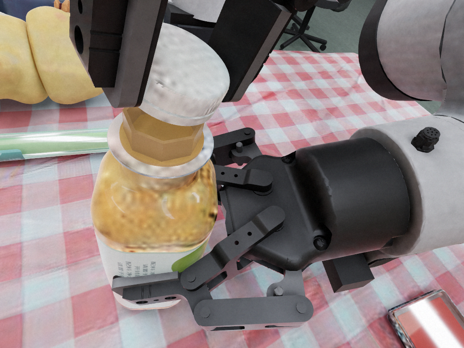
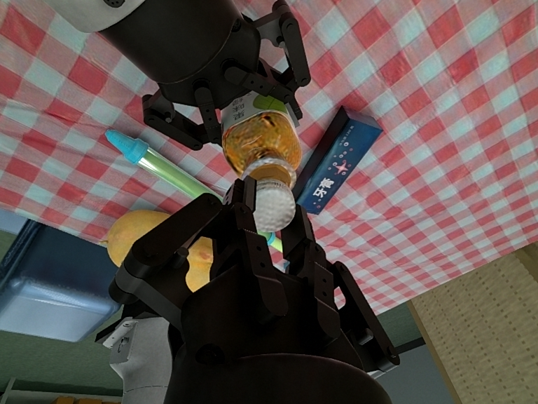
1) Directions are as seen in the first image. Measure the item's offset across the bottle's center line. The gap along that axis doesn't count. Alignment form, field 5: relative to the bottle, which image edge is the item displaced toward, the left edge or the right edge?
Right edge

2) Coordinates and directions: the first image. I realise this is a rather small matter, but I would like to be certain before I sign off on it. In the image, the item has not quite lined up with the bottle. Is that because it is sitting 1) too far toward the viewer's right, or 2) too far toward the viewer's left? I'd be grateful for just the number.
1

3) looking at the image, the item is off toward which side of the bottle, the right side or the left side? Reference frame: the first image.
the right side

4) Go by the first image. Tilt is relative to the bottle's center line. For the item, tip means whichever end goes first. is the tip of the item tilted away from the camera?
yes

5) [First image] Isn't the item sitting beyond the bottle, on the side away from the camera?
Yes

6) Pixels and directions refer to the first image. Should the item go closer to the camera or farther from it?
Closer

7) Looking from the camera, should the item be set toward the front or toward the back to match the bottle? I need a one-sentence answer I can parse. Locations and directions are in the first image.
It should be set toward the front.

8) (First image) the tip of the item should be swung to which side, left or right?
right
